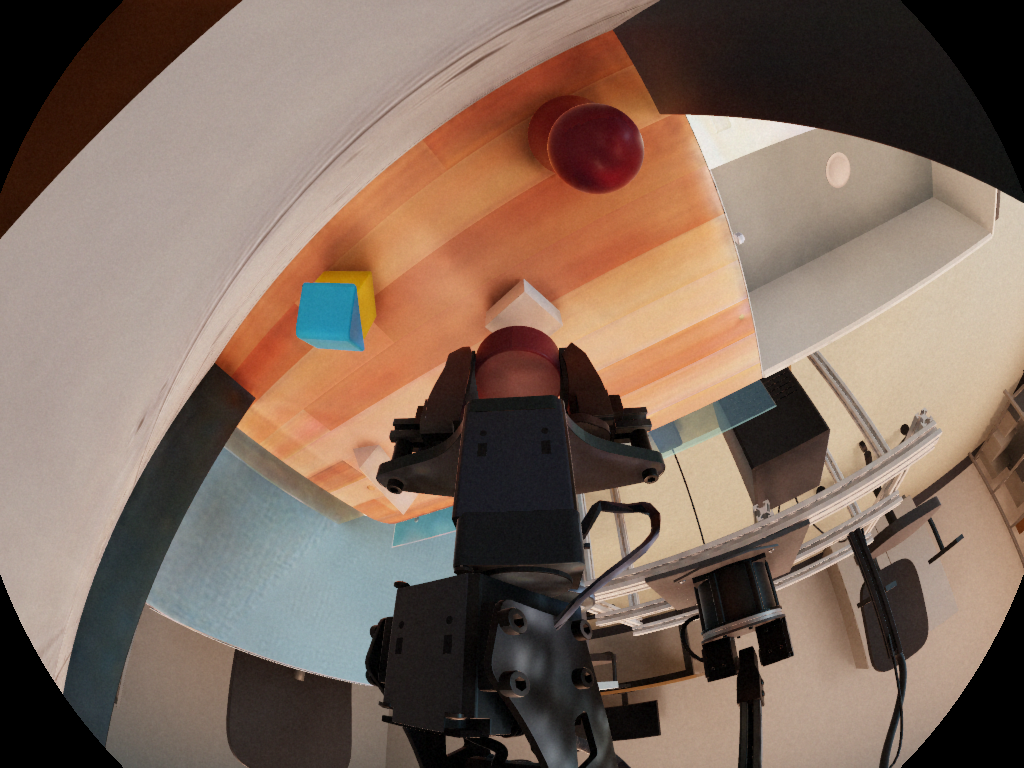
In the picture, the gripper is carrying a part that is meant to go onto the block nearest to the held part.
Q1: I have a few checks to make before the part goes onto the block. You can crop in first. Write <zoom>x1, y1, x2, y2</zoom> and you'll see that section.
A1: <zoom>450, 240, 640, 430</zoom>
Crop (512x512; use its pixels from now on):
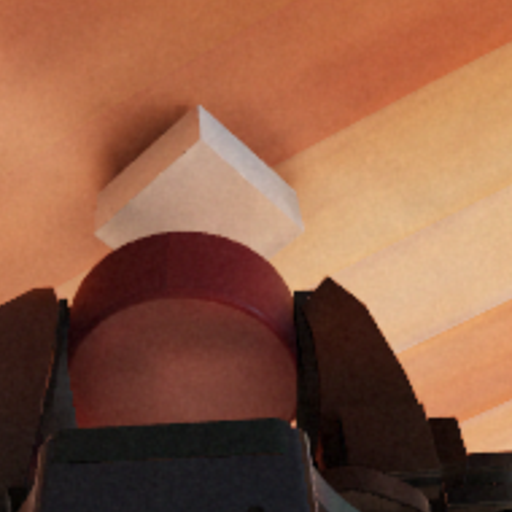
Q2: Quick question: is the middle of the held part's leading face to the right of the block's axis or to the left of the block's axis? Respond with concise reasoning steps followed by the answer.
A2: Leading end at [183, 327], block at [199, 232]
Gap along the axis ≈ 25.7 mm
Pushed straight on, it lands at [180, 245]
Its miss has a component of 19.4 px to the left
Scale that way ≈ 5.15 px/mm
Offset = 19.4 / 5.15 = 3.8 mm
=> left
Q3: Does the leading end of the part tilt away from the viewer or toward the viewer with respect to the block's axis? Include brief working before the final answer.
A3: If it were straight, the part would be seen about 39° from end-on
It's seen about 36° from end-on
Its tail end leans 39 - 36 = 3° toward the viewer, so its leading end points away from the viewer
=> away
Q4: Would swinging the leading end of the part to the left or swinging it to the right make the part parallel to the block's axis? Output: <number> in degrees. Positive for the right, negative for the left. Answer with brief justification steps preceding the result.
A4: Leading end at [183, 327]
10 mm back along its center line: [183, 362]
If it were straight, that would be at [184, 364]
The difference has a component of 0.6 px to the left
At about 5.97 px/mm, that's 0.6 / 5.97 = 0.1 mm
Its tail end leans asin(0.1 / 10) = 1° that way, so its leading end points to the right
=> -1
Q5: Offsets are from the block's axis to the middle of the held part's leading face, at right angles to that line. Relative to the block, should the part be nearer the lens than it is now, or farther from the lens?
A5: Nearer
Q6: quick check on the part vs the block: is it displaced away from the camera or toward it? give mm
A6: away from the camera, 2.8 mm
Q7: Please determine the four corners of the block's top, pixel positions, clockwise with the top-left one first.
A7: [91, 234], [200, 136], [306, 231], [198, 317]
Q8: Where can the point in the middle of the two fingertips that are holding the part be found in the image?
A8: [182, 329]
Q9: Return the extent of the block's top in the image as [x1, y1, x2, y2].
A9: [91, 136, 306, 317]
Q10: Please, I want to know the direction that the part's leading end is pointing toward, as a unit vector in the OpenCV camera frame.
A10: [0.00, -0.64, 0.77]
